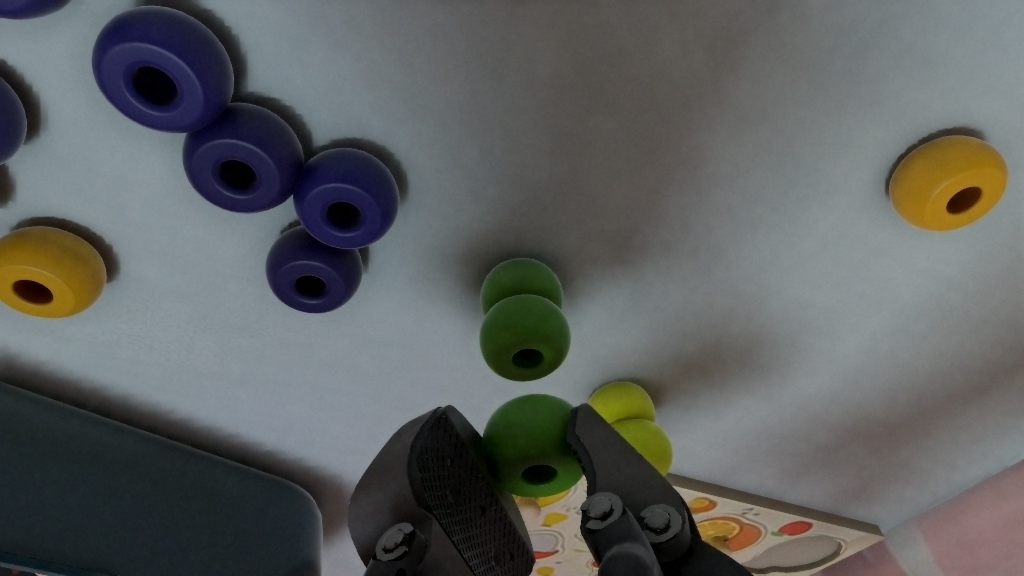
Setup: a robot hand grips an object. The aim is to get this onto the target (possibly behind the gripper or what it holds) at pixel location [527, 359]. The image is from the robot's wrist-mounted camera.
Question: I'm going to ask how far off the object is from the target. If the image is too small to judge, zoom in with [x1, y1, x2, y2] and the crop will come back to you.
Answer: [450, 280, 670, 500]
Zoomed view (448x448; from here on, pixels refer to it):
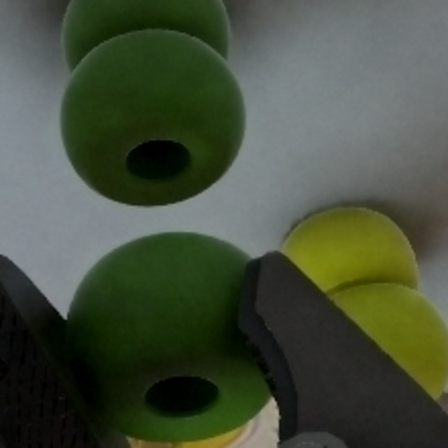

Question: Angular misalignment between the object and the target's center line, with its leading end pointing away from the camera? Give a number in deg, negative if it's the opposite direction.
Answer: 2

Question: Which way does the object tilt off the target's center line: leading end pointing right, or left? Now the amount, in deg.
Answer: 1° right

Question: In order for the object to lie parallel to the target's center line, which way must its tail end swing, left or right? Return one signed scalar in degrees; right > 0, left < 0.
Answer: 1

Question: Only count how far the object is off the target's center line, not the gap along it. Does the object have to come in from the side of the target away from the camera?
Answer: No
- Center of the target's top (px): (158,162)
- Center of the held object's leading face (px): (170,281)
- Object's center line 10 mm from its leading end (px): (176,341)
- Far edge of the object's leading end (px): (177,332)
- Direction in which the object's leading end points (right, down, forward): [-0.05, -0.66, 0.75]
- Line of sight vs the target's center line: 50°
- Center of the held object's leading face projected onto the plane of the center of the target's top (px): (154,155)
